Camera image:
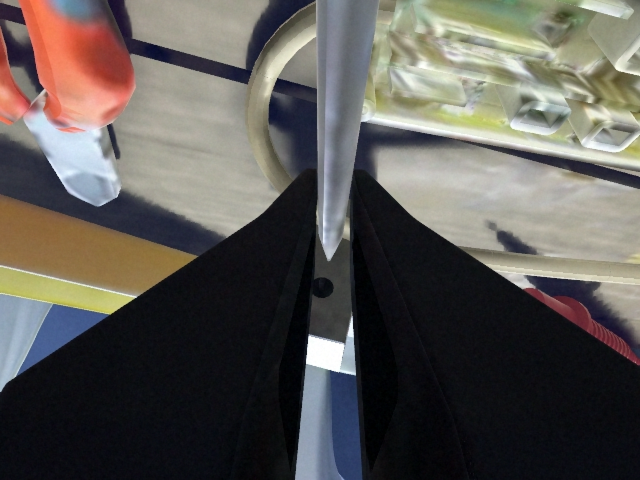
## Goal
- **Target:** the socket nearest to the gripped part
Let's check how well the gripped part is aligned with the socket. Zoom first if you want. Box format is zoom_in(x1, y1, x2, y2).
zoom_in(270, 190, 410, 330)
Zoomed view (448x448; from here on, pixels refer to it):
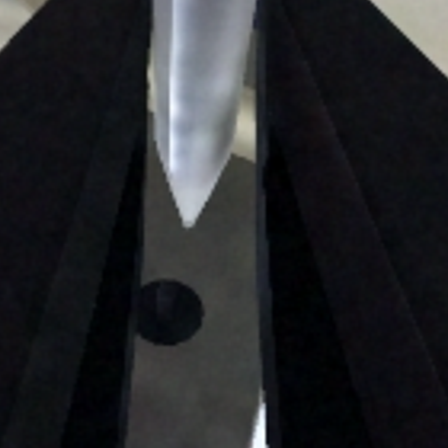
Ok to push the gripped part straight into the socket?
No. Tilt the gripped part's back end 9.6° further from the camera, pivoting on its leading end. Shift the gripped part 1.9 mm to the left and 2.8 mm nearer to the camera. Then push it straight in.
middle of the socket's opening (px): (166, 311)
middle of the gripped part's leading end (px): (188, 223)
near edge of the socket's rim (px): (164, 346)
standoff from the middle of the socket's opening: 14.7 mm
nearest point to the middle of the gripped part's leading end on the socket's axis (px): (169, 244)
